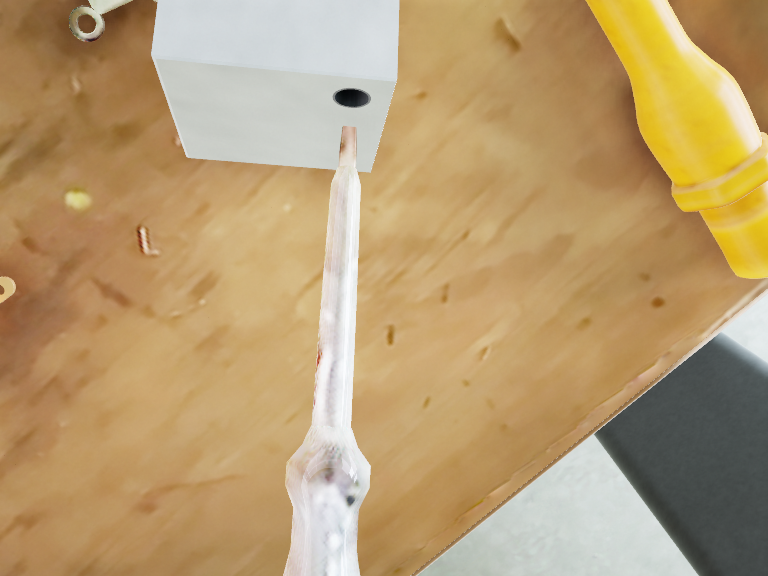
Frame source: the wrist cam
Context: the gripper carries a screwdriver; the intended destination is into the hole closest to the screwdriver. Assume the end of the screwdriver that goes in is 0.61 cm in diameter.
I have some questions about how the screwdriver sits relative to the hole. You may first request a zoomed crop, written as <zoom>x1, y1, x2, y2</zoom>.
<zoom>240, 0, 510, 270</zoom>
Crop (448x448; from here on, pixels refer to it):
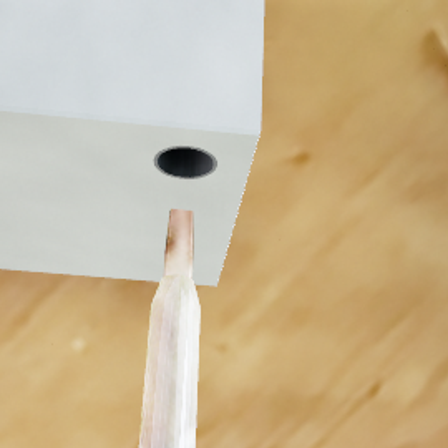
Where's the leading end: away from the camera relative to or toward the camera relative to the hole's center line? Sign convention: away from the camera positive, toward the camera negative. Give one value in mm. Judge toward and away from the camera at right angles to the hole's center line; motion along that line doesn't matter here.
-5.5
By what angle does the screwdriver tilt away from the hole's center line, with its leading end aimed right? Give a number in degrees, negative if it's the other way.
+0.9
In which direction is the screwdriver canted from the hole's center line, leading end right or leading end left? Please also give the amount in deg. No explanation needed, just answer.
Right, 0.9°
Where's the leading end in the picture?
[181, 210]
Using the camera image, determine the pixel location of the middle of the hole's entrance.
[185, 162]
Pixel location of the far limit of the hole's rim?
[184, 177]
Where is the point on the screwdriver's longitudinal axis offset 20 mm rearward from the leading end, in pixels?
[171, 380]
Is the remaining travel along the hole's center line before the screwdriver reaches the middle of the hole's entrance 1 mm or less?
No
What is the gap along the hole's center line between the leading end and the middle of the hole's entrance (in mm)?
9.0 mm
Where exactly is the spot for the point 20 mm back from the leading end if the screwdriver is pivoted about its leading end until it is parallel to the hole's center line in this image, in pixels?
[174, 381]
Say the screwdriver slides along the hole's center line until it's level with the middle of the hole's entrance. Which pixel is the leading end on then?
[185, 138]
